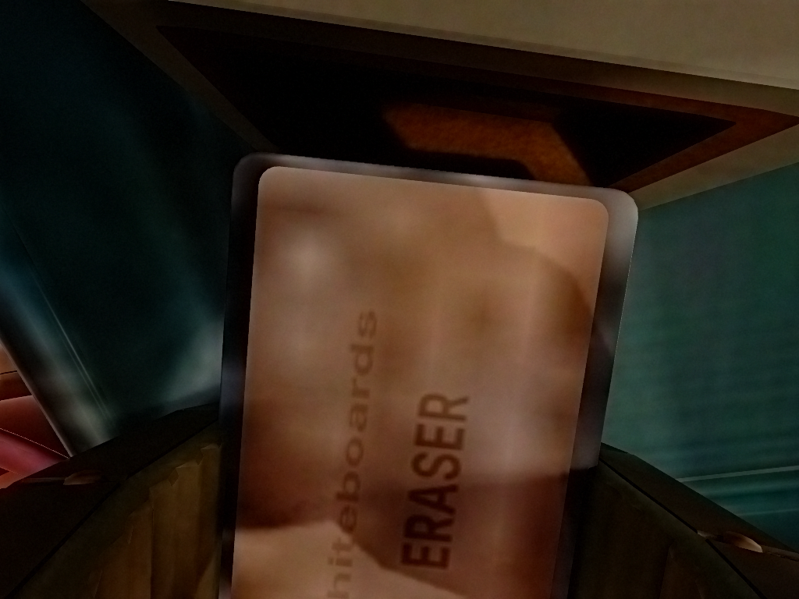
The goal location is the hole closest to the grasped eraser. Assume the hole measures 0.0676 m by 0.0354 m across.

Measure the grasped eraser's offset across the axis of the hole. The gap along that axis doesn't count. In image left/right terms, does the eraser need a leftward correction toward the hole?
No
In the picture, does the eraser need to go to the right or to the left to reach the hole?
It needs to go to the right.
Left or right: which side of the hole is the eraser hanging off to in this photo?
left
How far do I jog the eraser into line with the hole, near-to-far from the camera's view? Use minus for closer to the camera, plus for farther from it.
-6.3 mm
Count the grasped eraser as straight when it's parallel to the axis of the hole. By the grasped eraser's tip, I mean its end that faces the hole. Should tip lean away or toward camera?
away
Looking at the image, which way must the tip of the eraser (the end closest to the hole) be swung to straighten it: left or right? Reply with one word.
right
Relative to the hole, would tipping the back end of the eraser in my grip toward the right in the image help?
No
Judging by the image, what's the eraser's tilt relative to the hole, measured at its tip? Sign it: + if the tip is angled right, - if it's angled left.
-3°
